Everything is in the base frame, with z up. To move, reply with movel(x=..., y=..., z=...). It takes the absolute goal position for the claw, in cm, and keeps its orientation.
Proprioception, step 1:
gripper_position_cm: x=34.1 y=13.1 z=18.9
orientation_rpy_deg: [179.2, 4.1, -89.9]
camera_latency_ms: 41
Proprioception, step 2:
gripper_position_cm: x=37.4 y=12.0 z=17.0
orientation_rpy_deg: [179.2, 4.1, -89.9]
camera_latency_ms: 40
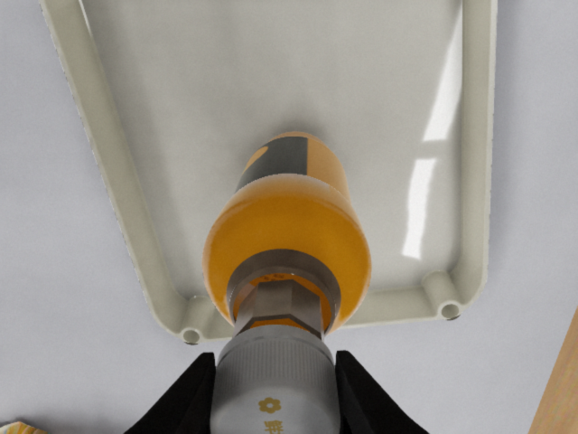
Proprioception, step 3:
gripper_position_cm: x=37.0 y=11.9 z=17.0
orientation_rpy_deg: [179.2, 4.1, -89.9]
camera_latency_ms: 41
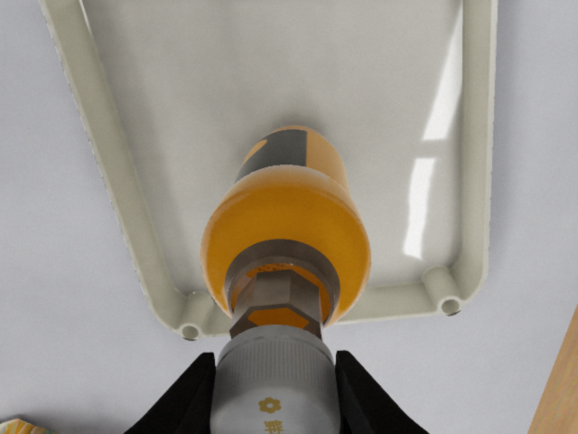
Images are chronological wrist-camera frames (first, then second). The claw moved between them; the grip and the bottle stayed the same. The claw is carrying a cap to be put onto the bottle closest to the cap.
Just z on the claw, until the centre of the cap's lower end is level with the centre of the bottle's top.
movel(x=37.0, y=11.9, z=16.6)

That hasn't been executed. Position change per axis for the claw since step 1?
x=2.9 y=-1.2 z=-1.9

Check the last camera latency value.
41 ms

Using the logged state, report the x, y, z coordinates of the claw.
x=37.0 y=11.9 z=17.0
